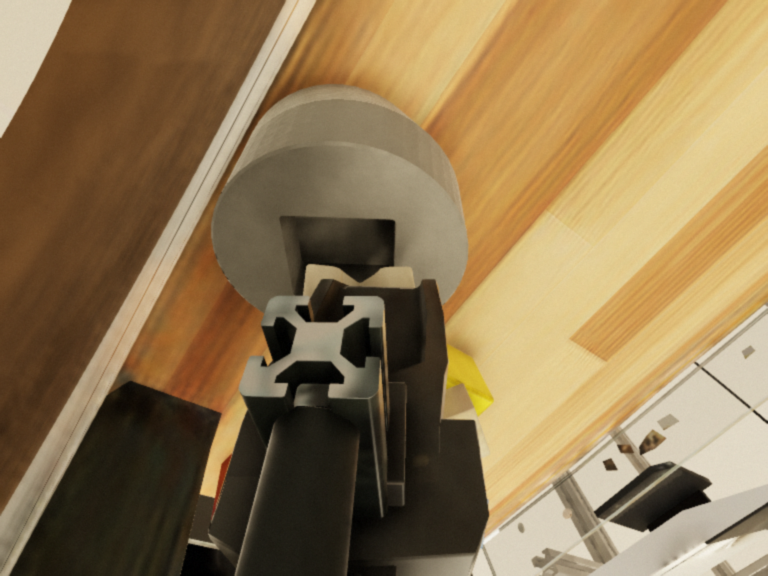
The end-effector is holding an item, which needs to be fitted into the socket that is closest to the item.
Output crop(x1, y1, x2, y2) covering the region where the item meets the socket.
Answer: crop(210, 120, 500, 410)
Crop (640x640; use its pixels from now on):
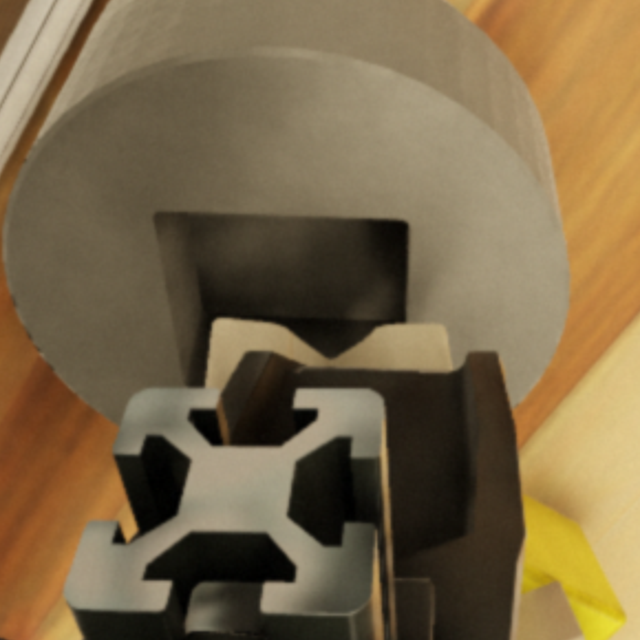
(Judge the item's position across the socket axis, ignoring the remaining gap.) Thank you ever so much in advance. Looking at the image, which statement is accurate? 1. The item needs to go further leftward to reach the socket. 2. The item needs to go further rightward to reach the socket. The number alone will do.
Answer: 1
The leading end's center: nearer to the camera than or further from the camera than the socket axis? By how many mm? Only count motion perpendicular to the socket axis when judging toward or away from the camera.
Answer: 3 mm further
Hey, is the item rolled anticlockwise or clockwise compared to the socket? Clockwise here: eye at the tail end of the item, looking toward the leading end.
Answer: Clockwise
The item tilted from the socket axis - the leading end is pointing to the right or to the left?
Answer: Left
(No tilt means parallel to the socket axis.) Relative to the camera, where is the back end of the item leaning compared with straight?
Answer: Toward the camera
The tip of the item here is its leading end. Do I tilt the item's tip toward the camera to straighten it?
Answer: Yes.
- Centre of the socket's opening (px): (288, 312)
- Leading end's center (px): (327, 403)
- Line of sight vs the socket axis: 42°
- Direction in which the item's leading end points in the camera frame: [-0.06, -0.67, 0.74]
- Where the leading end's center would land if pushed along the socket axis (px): (333, 333)
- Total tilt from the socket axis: 6°
